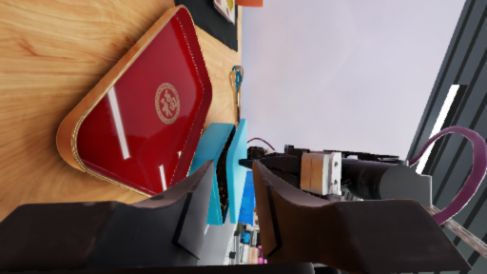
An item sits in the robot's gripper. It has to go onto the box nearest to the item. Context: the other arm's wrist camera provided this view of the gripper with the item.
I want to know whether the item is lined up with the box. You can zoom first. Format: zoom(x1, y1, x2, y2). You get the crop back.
zoom(90, 64, 300, 274)
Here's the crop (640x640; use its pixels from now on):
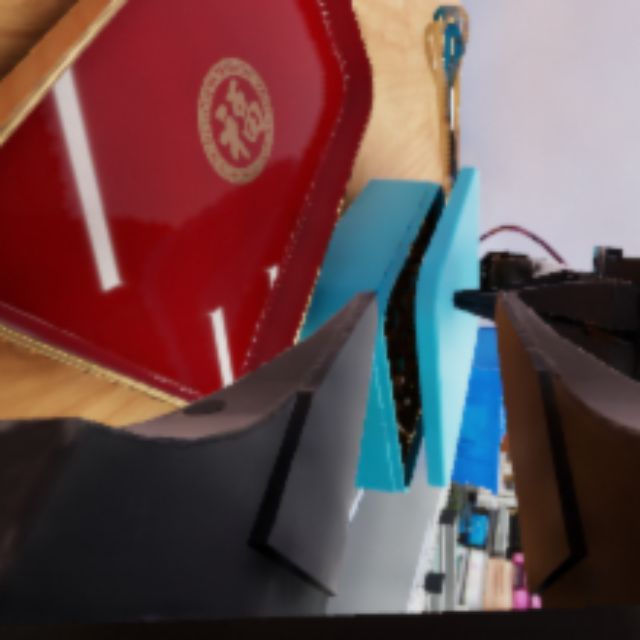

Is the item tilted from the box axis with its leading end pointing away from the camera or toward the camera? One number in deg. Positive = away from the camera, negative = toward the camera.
0

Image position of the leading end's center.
[448, 312]

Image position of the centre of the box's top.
[426, 325]

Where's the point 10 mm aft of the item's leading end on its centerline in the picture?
[461, 313]

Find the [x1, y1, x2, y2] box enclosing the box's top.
[379, 174, 450, 504]

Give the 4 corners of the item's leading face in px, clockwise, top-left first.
[464, 157], [466, 326], [428, 501], [412, 284]

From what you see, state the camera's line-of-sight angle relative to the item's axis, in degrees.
81°

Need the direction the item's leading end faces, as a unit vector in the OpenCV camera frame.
[-0.99, -0.06, 0.13]

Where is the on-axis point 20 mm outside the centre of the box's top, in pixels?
[451, 328]

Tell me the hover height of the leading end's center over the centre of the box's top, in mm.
18.2 mm

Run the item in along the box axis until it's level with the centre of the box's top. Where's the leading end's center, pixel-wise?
[425, 310]

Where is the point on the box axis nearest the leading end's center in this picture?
[449, 328]
